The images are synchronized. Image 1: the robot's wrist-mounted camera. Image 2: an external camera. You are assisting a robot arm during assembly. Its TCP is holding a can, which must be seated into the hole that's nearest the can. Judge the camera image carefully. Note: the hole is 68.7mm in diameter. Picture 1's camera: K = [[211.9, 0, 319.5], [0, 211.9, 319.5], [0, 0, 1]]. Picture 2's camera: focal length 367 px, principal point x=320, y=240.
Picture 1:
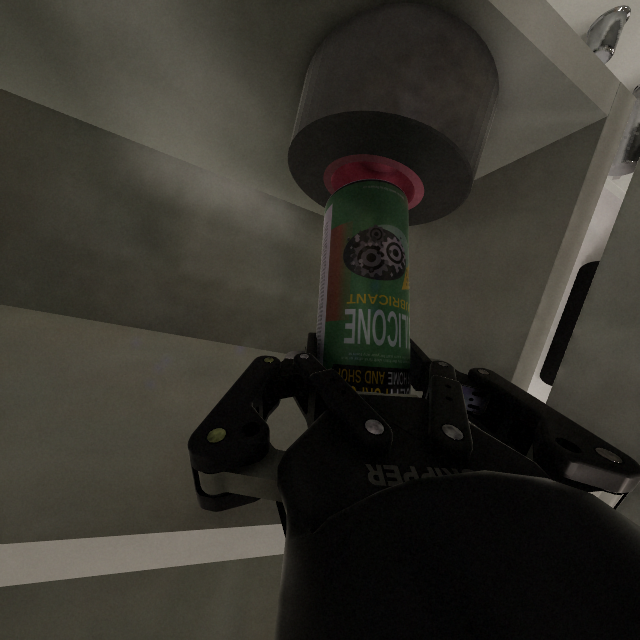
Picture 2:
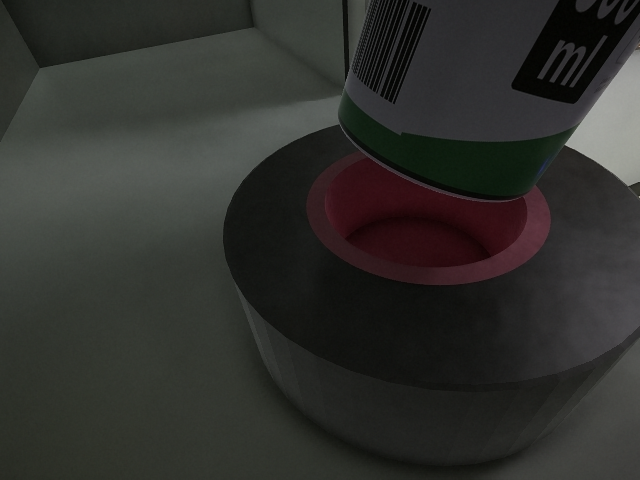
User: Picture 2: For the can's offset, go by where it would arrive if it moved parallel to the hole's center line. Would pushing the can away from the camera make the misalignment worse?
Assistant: Yes
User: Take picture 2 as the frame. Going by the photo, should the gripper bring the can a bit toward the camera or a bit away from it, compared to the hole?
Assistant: A bit toward the camera, 4 mm.
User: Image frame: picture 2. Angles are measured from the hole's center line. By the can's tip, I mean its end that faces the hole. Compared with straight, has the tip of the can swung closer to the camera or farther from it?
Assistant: closer
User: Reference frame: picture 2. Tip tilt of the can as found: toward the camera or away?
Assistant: As found, the tip is tilted 7° toward the camera.
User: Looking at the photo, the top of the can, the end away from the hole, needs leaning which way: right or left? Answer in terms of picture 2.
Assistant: left
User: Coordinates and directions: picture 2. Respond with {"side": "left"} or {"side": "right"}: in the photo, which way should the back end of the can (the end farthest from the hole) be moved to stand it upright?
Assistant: {"side": "left"}
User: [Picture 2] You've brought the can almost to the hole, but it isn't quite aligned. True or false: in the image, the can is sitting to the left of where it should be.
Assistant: False
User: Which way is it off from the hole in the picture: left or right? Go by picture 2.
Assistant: Right
